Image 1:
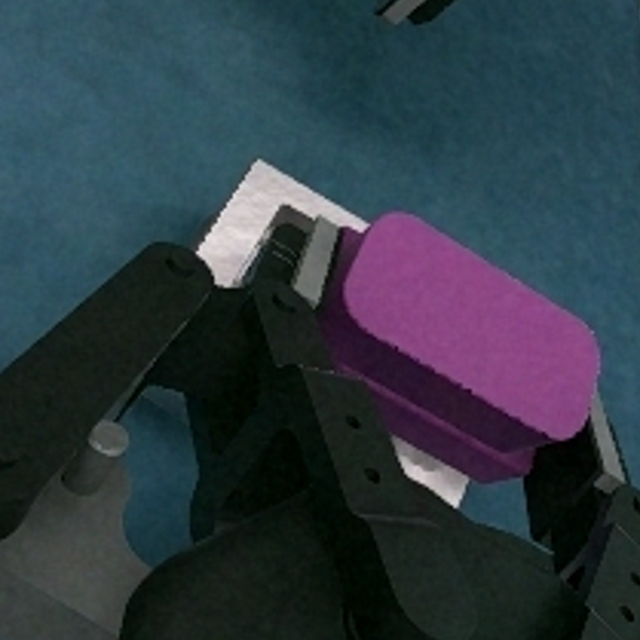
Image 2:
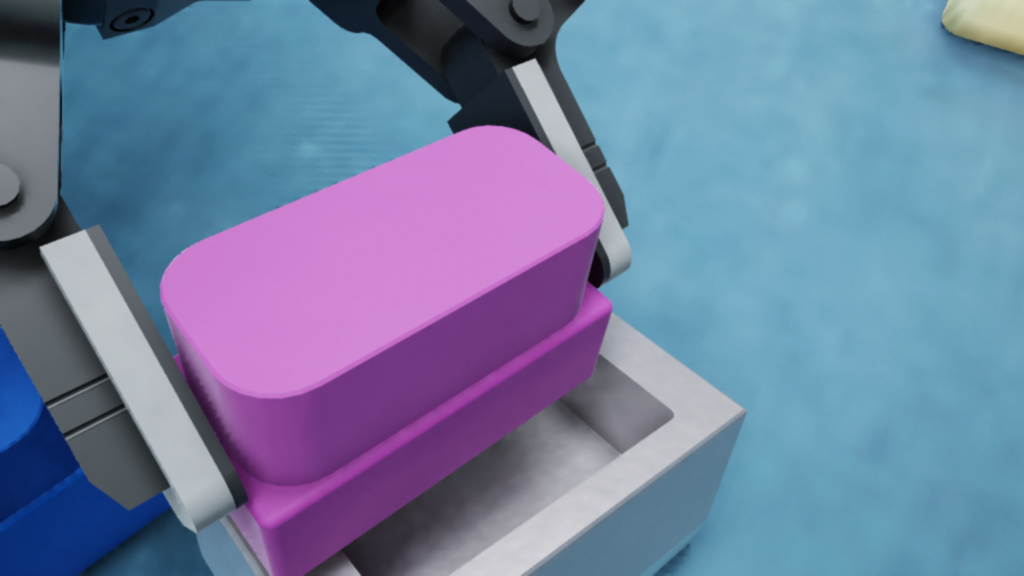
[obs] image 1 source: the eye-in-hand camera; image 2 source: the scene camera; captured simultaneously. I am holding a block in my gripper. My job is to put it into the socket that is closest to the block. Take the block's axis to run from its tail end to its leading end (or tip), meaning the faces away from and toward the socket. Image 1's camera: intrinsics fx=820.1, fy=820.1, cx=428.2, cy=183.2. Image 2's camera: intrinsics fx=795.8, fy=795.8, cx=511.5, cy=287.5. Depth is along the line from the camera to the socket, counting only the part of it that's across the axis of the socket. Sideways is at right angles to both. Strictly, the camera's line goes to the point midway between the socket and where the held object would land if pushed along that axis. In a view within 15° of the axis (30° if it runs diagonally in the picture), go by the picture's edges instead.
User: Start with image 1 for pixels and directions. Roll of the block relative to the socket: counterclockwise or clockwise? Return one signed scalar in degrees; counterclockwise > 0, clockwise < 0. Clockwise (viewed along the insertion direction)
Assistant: 1

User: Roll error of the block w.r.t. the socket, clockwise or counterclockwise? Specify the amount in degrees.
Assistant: Counterclockwise, 1°

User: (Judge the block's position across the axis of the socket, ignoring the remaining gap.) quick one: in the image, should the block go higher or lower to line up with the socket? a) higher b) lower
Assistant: a

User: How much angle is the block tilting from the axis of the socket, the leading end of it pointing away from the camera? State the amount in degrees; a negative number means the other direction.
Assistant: -9

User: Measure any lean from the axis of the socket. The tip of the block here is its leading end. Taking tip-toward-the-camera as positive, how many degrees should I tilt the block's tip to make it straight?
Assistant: -9 degrees
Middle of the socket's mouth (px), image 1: (360, 316)
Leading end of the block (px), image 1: (400, 367)
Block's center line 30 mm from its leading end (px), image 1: (460, 335)
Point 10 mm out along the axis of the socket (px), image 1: (371, 308)
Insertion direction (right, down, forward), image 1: [-0.33, 0.34, 0.88]
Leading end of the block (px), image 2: (400, 403)
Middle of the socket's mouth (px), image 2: (491, 441)
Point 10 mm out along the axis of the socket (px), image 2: (494, 402)
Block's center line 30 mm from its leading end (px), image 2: (401, 281)
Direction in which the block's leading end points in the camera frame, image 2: [-0.11, 0.67, 0.73]
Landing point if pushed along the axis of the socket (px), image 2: (401, 443)
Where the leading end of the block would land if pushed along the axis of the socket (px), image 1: (388, 372)
